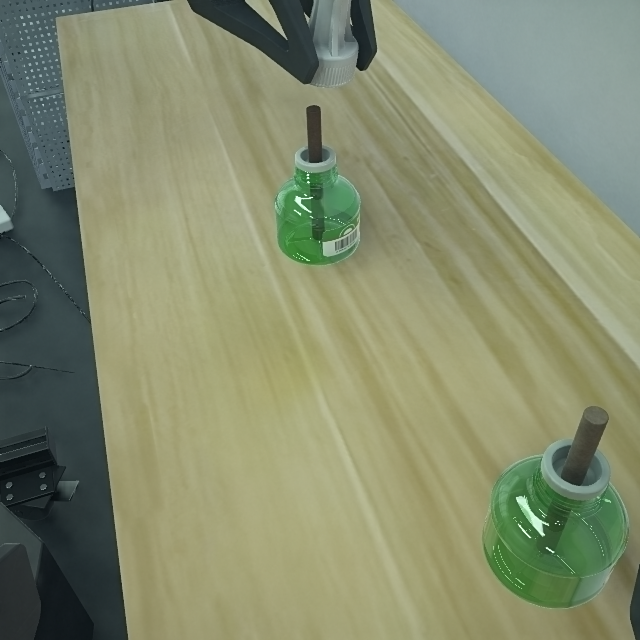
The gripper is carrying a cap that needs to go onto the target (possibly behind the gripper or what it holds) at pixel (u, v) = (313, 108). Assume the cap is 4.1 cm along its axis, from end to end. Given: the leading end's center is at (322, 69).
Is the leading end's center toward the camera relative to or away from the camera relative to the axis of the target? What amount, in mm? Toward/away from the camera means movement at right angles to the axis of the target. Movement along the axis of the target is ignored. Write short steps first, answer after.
Leading end at (322, 69), target at (313, 108)
Gap along the axis ≈ 23.5 mm
Pushed straight on, it lands at (324, 116)
Its miss has a component of 8.8 px toward the camera
Scale that way ≈ 1.02 px/mm
Offset = 8.8 / 1.02 = 8.6 mm
So: 8.6 mm toward

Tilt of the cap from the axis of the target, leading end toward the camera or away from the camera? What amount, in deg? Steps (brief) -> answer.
If it were straight, the cap would be seen about 65° from end-on
It's seen about 59° from end-on
Its top leans 65 - 59 = 6° toward the camera, so its leading end points away from the camera
So: 6° away

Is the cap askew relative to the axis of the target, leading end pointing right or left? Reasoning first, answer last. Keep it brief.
Leading end at (322, 69)
30 mm back along its center line: (331, 5)
If it were straight, that would be at (321, 2)
The difference has a component of 10.7 px right
At about 2.35 px/mm, that's 10.7 / 2.35 = 4.6 mm
Its top leans asin(4.6 / 30) = 9° that way, so its leading end points left
So: left

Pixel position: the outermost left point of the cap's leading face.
(290, 66)

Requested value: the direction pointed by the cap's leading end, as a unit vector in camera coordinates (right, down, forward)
[-0.12, 0.63, 0.77]

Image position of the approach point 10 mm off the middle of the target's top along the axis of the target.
(312, 89)
